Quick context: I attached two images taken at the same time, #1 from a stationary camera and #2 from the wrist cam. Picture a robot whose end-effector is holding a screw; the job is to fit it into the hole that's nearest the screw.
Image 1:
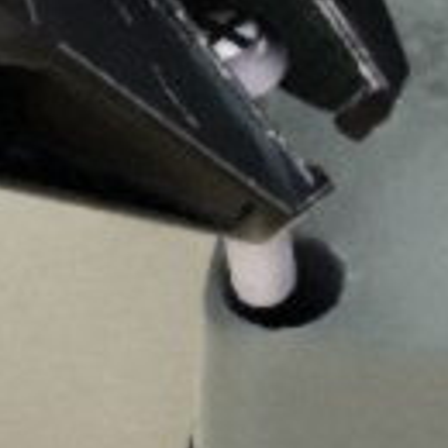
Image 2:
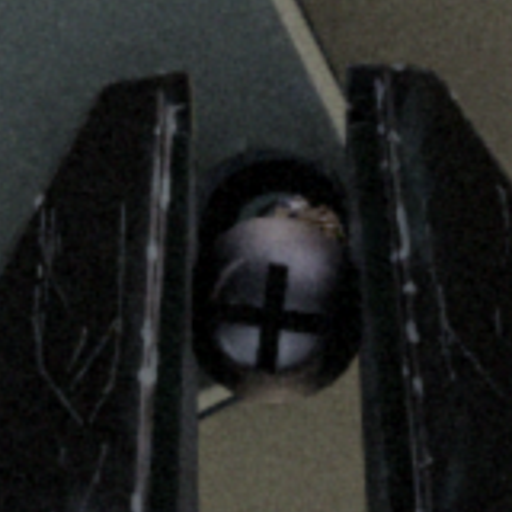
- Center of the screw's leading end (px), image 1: [266, 289]
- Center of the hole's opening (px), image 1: [283, 280]
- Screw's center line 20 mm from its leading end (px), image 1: [230, 78]
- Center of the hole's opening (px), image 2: [264, 235]
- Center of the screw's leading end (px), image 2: [300, 238]
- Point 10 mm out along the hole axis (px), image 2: [248, 232]
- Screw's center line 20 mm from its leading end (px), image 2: [277, 302]
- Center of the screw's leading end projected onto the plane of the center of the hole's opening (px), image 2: [301, 238]
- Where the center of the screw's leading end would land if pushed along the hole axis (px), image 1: [266, 295]
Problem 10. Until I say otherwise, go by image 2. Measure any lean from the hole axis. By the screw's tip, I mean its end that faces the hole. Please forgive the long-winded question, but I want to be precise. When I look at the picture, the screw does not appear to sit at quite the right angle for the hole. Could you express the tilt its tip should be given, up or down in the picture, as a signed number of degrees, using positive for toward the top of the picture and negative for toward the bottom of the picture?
-8°
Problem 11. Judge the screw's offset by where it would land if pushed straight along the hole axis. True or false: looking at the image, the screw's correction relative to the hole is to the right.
False
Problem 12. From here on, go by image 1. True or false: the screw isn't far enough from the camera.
True
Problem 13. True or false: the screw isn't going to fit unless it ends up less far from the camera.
False
